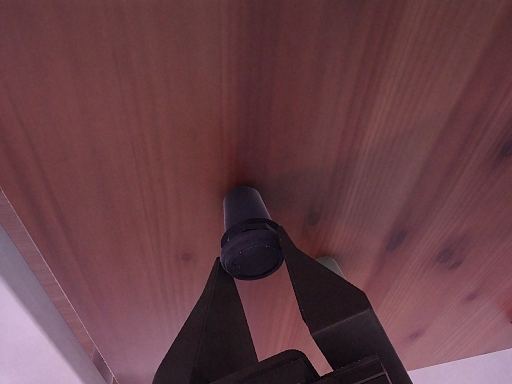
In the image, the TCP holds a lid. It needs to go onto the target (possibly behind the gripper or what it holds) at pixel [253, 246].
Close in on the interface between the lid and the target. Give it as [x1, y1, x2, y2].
[210, 190, 310, 290]
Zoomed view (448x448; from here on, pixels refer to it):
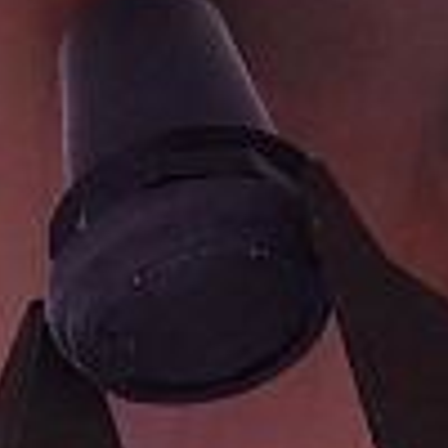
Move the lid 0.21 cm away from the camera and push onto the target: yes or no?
Yes. It's already straight, so go ahead.
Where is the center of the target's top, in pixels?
(194, 252)
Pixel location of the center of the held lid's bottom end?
(193, 280)
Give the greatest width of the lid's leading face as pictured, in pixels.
300 px
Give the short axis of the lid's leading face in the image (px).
188 px
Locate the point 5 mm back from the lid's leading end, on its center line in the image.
(202, 313)
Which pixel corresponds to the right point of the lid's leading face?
(338, 242)
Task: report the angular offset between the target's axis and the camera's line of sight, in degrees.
52°
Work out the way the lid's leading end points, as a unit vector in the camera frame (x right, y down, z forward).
[-0.20, -0.63, 0.75]
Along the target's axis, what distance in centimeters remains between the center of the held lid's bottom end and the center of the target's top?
0.57 cm
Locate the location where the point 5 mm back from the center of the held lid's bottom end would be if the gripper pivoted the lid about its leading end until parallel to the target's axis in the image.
(202, 313)
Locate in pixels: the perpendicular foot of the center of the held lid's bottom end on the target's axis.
(203, 288)
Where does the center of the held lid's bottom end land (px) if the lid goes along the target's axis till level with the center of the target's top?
(184, 244)
